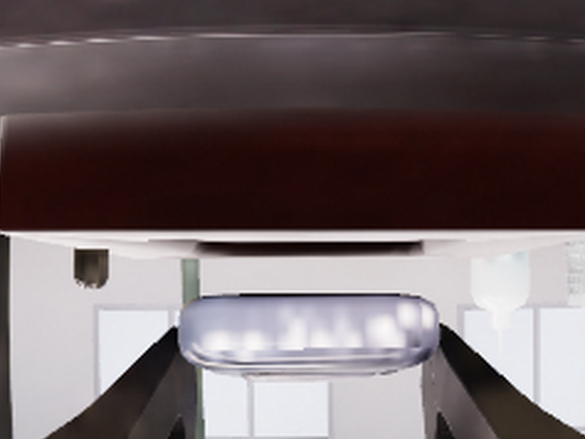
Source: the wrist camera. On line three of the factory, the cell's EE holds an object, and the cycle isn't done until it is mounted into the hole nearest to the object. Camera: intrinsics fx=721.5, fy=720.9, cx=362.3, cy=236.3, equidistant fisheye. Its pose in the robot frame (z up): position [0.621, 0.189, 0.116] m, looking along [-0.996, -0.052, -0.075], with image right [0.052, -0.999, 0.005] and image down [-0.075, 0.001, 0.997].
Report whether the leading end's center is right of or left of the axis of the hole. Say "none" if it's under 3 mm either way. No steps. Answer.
none
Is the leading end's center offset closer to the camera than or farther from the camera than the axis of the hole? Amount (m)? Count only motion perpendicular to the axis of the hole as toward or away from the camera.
Unclear from this view: probably between 0.027 m closer and 0.003 m farther. I'd look again from closer, or from another side.
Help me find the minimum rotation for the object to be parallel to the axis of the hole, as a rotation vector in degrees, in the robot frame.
[-1, -9, 0]
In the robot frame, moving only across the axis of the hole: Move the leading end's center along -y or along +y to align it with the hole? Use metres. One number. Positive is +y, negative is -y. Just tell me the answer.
0.000
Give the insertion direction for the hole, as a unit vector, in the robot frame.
[0.00, 0.00, -1.00]
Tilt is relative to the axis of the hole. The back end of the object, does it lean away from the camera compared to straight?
No
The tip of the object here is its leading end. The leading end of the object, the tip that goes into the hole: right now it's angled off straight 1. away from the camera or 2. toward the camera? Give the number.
1
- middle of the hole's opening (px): (308, 249)
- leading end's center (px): (306, 311)
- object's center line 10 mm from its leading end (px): (307, 371)
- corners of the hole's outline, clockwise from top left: (131, 238), (479, 238), (426, 256), (196, 256)
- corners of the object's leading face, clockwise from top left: (171, 291), (448, 290), (399, 324), (206, 325)
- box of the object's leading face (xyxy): [171, 290, 448, 325]
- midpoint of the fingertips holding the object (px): (308, 354)
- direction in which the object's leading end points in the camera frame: [-0.02, -0.97, 0.22]
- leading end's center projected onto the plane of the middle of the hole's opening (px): (306, 248)
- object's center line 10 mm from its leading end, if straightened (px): (306, 371)
